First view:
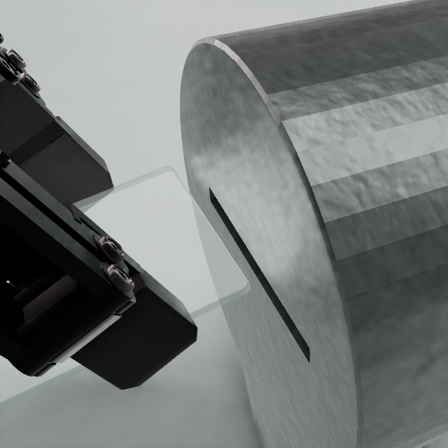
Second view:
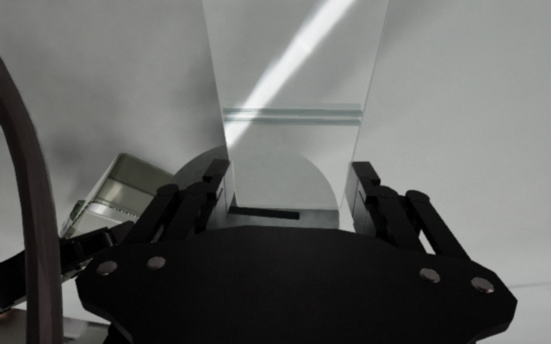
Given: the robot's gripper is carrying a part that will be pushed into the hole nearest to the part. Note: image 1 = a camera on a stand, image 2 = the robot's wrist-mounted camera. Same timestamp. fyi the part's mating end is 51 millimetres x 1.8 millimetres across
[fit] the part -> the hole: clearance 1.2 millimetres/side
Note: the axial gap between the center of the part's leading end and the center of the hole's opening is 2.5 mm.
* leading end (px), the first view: [208, 221]
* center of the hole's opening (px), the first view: [254, 266]
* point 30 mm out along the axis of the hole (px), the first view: [105, 313]
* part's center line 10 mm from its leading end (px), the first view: [165, 239]
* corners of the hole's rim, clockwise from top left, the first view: [208, 185], [310, 348], [310, 364], [210, 200]
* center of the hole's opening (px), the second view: [246, 211]
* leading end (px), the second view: [288, 207]
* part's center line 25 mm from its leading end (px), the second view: [289, 172]
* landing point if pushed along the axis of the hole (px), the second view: [288, 209]
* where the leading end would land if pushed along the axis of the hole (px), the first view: [219, 218]
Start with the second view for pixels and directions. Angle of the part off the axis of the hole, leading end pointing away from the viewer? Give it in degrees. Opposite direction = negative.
-9.6
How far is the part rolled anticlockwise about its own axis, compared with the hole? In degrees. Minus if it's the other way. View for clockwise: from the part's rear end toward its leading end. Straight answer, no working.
+3.6
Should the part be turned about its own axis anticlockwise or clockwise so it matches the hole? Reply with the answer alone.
clockwise
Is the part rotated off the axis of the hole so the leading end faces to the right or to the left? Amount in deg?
0.8° left
